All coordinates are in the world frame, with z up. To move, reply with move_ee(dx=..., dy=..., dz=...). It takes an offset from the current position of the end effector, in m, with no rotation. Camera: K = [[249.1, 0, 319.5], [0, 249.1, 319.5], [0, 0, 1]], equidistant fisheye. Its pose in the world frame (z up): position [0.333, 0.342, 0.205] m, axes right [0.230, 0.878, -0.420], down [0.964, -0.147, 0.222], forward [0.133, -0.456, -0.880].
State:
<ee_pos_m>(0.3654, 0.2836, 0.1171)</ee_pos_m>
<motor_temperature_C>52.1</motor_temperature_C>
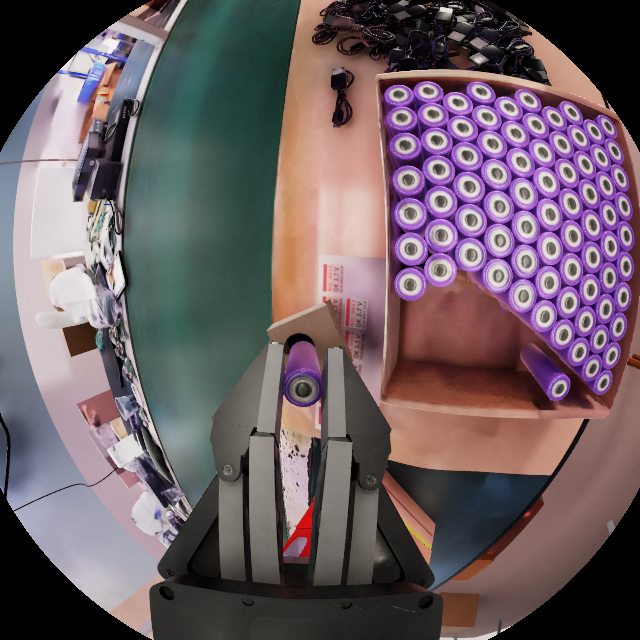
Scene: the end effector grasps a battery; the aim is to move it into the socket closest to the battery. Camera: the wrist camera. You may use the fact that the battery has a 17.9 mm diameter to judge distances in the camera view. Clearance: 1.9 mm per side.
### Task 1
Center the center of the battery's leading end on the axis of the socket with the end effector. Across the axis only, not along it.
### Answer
move_ee(dx=-0.0028, dy=-0.0018, dz=0.0010)
